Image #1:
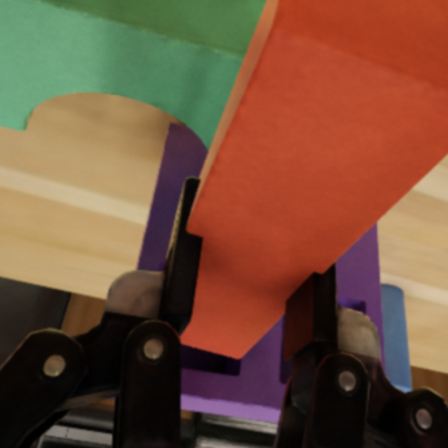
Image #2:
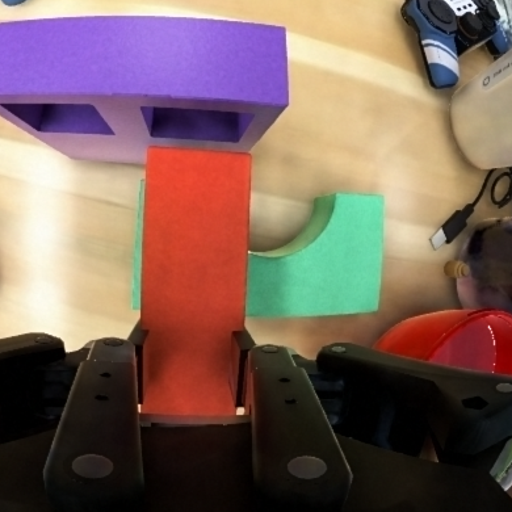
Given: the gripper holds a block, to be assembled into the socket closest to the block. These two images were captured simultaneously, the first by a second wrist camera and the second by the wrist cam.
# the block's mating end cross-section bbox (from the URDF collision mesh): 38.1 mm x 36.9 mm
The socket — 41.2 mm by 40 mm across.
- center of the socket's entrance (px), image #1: (198, 316)
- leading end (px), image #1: (205, 300)
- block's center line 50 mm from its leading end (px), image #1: (238, 248)
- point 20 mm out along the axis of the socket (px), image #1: (209, 301)
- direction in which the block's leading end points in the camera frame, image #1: [-0.29, 0.55, 0.79]
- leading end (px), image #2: (193, 157)
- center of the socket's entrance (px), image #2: (195, 126)
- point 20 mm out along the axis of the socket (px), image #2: (192, 176)
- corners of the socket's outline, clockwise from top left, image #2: (138, 105), (256, 113), (238, 142), (150, 137)
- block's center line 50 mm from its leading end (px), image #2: (187, 284)
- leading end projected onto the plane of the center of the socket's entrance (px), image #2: (195, 129)
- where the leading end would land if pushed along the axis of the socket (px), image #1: (199, 309)
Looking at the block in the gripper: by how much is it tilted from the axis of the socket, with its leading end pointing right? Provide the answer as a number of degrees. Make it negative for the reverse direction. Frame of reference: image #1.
+1
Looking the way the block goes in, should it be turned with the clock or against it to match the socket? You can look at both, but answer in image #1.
Against it
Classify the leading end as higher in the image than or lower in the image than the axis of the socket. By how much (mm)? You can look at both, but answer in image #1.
higher, 3 mm
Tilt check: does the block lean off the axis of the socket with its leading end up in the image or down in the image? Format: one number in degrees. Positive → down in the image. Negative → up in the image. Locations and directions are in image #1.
+1
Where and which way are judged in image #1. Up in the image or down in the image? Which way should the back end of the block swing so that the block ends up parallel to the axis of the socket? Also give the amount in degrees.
down, 1°
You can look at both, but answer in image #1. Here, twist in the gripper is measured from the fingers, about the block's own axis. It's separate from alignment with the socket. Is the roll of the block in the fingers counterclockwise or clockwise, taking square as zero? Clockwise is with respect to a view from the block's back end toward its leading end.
clockwise
